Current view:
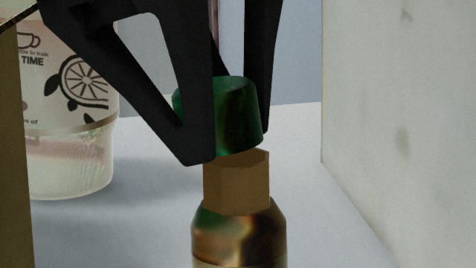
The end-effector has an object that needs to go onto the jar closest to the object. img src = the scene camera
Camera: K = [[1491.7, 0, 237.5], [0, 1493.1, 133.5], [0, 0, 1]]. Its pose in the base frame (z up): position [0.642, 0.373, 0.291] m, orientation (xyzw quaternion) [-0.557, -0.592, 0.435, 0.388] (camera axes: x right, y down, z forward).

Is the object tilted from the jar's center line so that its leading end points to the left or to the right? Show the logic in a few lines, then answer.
Leading end at [221, 144]
20 mm back along its center line: [214, 93]
If it were straight, that would be at [220, 93]
The difference has a component of 5.9 px to the left
At about 2.69 px/mm, that's 5.9 / 2.69 = 2.2 mm
Its top leans asin(2.2 / 20) = 6° that way, so its leading end points to the right
=> Right

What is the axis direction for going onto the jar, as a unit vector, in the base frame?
[0.00, 0.00, -1.00]

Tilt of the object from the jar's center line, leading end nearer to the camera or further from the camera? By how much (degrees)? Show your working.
If it were straight, the object would be seen about 71° from end-on
It's seen about 74° from end-on
Its top leans 74 - 71 = 3° further from the camera, so its leading end points nearer to the camera
=> 3° nearer

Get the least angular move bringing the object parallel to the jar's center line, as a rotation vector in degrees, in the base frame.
[-7, 2, 0]

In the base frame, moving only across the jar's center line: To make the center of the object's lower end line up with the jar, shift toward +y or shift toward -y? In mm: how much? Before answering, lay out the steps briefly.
Move to the right ≈ 5.1 mm, along [-0.09, 1.00, 0.00]
Move further from the camera ≈ 3.2 mm, along [-1.00, -0.09, 0.00]
y: 5.1 × 1.0 + 3.2 × -0.09 = 4.8 mm
=> 4.8 mm +y

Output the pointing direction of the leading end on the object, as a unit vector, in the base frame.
[0.04, 0.11, -0.99]

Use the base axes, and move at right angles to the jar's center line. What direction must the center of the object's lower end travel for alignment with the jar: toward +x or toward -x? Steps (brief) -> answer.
Move to the right ≈ 5.1 mm, along [-0.09, 1.00, 0.00]
Move further from the camera ≈ 3.2 mm, along [-1.00, -0.09, 0.00]
x: 5.1 × -0.09 + 3.2 × -1.0 = -3.7 mm
=> -x
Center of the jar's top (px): [235, 156]
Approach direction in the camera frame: [0.03, 0.95, 0.32]
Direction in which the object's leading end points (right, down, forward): [0.14, 0.95, 0.27]
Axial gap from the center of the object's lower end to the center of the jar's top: 6.1 mm
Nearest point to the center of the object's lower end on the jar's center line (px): [235, 141]
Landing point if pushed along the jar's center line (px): [222, 159]
